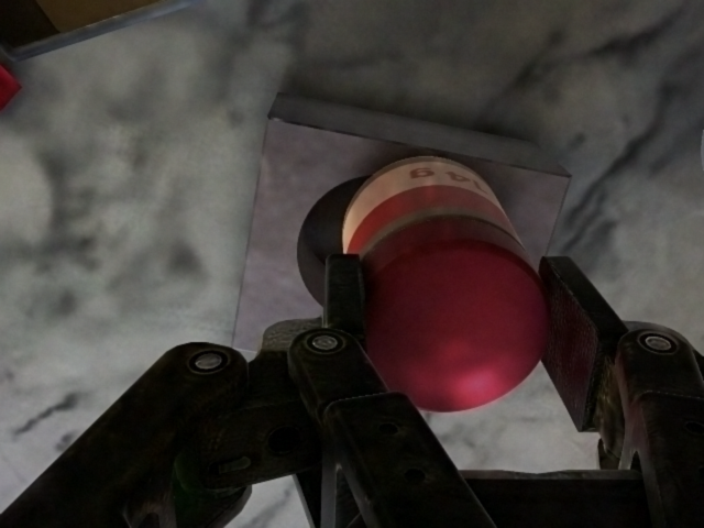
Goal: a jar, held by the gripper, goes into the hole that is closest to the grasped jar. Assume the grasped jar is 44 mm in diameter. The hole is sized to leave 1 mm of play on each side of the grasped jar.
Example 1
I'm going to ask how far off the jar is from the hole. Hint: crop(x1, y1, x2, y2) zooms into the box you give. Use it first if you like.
crop(220, 0, 610, 390)
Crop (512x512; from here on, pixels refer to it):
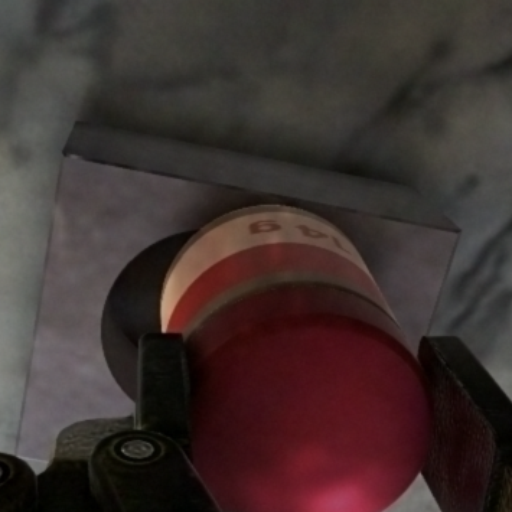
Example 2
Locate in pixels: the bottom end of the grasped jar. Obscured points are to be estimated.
(263,300)
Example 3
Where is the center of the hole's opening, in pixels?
(206,332)
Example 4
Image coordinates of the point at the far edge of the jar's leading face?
(281,385)
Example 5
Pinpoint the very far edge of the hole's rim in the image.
(228,425)
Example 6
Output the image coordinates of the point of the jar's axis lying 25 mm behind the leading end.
(279,356)
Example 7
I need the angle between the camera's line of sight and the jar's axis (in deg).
26
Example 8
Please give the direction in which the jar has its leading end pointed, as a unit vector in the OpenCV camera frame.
[-0.04, -0.46, 0.89]
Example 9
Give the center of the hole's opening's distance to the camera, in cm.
21.2 cm
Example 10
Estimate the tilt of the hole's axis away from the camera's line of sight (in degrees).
21
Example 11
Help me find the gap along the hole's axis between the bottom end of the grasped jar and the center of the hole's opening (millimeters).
2.9
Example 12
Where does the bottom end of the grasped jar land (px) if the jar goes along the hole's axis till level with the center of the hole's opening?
(262,295)
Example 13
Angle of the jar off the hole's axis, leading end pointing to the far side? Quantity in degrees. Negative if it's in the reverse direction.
-6
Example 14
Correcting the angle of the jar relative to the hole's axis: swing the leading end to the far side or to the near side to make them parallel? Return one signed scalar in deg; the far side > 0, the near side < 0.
+6
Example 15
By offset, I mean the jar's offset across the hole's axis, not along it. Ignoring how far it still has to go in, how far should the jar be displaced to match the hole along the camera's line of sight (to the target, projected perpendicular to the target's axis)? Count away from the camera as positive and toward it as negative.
+5.4 mm
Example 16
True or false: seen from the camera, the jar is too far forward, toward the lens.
True
